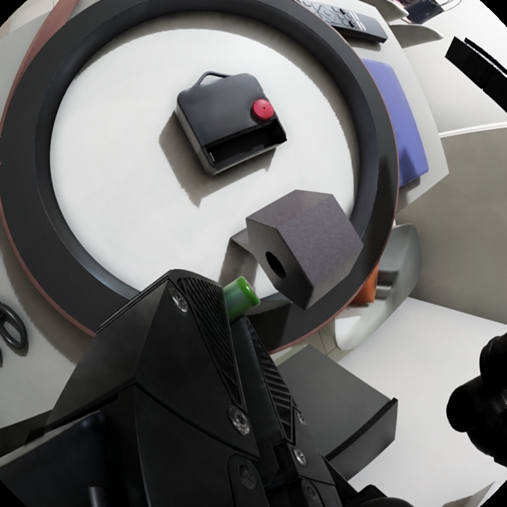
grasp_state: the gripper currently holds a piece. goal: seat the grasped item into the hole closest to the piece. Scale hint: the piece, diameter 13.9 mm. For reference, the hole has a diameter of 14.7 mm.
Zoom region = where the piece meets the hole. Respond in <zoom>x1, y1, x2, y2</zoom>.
<zoom>200, 220, 330, 350</zoom>
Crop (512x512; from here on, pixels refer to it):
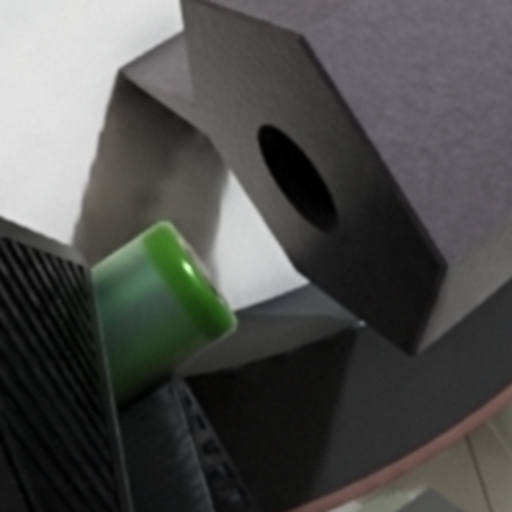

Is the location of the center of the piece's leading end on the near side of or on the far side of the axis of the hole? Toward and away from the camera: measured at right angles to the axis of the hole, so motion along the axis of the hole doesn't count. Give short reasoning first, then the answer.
Leading end at [204, 270], hole at [296, 179]
Gap along the axis ≈ 15.3 mm
Pushed straight in, it lands at [317, 193]
Its miss has a component of 8.8 px to the near side
Scale that way ≈ 2.89 px/mm
Offset = 8.8 / 2.89 = 3.0 mm
So: near side

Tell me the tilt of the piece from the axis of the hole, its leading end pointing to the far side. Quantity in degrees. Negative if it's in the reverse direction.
-14
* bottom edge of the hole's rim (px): [333, 232]
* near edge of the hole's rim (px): [314, 166]
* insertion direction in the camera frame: [0.81, -0.52, 0.27]
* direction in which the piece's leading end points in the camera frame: [0.82, -0.57, 0.03]
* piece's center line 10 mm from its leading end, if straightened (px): [127, 323]
